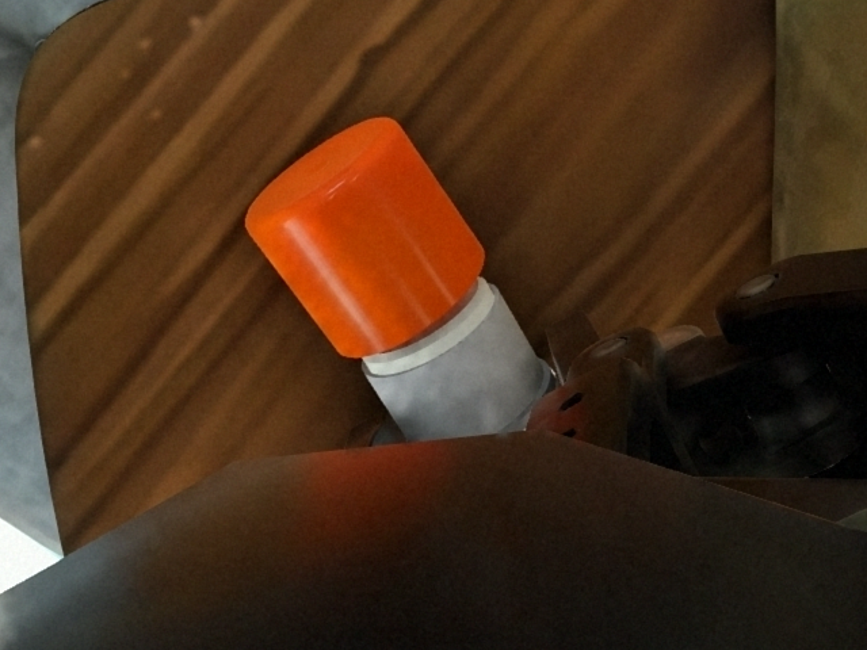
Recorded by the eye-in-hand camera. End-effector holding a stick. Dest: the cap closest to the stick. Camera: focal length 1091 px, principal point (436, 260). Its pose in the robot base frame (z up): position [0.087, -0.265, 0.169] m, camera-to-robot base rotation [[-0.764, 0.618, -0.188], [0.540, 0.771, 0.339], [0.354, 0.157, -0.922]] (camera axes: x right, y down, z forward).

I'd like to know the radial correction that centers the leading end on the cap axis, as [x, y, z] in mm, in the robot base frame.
[-0.1, 0.0, -0.1]
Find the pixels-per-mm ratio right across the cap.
6.5
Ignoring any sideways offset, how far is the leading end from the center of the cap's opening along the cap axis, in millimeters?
3 mm
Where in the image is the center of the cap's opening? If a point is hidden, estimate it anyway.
(410, 298)
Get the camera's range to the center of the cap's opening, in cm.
16.7 cm
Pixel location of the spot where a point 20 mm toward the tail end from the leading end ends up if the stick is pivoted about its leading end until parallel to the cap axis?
(487, 406)
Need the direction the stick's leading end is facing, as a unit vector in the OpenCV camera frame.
[-0.49, -0.82, -0.30]
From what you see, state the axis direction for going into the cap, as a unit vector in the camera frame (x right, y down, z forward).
[-0.54, -0.77, -0.34]
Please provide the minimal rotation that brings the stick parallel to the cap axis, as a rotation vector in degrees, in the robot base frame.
[-1, 0, 4]
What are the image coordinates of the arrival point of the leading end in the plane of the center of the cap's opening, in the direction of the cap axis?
(410, 299)
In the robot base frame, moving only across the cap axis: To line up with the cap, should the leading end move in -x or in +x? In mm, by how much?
0 mm
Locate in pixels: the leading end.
(419, 311)
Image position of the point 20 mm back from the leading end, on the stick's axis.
(481, 412)
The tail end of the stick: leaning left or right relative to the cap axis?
Left
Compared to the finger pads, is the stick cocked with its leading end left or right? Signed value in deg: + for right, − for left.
-1
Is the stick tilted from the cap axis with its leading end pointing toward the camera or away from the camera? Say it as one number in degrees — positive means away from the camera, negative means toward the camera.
2
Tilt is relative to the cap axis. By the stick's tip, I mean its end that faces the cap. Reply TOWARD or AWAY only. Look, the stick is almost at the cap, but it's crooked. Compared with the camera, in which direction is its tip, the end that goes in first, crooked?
AWAY
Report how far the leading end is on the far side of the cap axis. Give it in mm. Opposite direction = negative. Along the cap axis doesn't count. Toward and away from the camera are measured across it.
0
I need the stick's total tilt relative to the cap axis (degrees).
4 degrees
